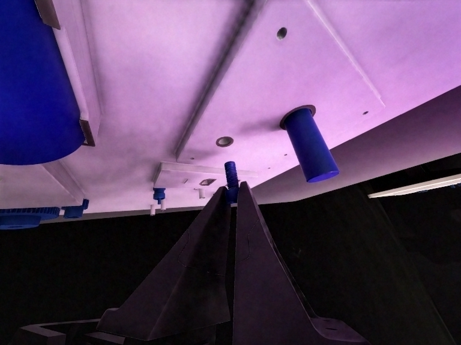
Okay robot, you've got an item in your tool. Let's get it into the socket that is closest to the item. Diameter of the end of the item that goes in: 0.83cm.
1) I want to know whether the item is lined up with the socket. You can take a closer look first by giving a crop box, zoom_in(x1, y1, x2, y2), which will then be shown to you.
zoom_in(170, 110, 280, 220)
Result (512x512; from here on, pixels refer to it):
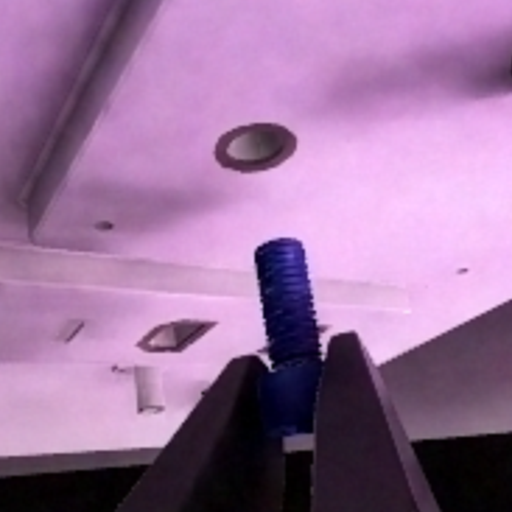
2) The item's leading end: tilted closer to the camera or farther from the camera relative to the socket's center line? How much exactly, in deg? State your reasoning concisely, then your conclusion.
If it were straight, the item would be seen about 65° from end-on
It's seen about 66° from end-on
Its back end leans 66 - 65 = 1° farther from the camera, so its leading end points closer to the camera
Answer: 1 degree closer
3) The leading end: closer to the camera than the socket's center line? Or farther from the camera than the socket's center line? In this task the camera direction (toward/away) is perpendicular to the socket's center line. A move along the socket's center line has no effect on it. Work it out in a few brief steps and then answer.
Leading end at (278, 249), socket at (255, 148)
Gap along the axis ≈ 12.7 mm
Pushed straight in, it lands at (265, 179)
Its miss has a component of 32.3 px farther from the camera
Scale that way ≈ 3.43 px/mm
Offset = 32.3 / 3.43 = 9.4 mm
Answer: farther
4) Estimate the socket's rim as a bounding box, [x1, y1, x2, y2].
[226, 131, 284, 165]
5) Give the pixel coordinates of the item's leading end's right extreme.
(304, 244)
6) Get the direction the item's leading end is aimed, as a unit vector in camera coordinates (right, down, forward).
[-0.16, -0.93, 0.34]
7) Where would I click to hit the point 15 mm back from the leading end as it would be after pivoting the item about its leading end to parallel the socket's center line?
(295, 338)
